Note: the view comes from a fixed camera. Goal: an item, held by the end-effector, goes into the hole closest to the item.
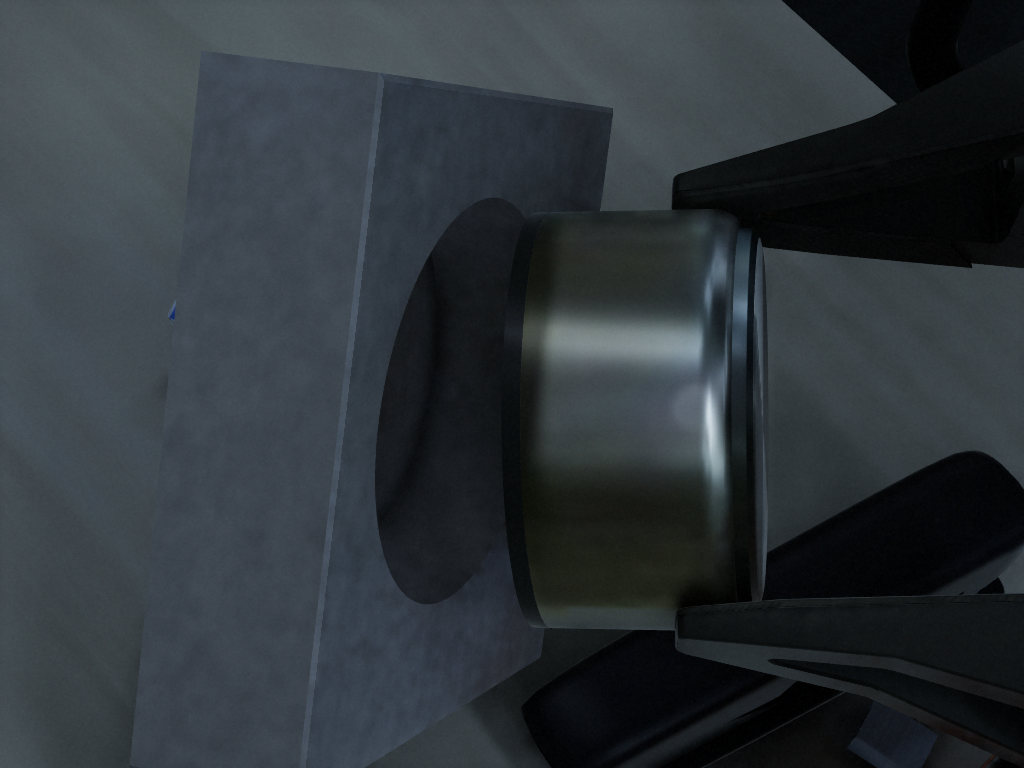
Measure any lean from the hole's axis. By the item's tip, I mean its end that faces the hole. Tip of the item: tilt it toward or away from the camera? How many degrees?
Away, 11°
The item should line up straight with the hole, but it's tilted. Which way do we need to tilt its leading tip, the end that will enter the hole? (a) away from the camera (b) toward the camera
a
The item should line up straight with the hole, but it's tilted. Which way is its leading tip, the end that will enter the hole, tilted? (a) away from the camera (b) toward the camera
b
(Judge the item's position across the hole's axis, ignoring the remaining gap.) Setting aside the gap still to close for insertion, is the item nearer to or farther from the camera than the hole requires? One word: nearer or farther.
nearer
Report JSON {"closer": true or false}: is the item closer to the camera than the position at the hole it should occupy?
{"closer": true}
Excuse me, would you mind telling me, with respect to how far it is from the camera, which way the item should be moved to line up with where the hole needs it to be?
Farther from the camera
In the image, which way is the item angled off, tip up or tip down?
Tip down
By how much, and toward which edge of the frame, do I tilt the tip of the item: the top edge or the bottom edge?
11° toward the top edge
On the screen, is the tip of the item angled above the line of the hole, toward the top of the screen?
No
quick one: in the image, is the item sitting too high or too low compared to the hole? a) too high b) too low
b
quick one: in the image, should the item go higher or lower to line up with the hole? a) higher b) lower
a
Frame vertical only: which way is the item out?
Toward the bottom
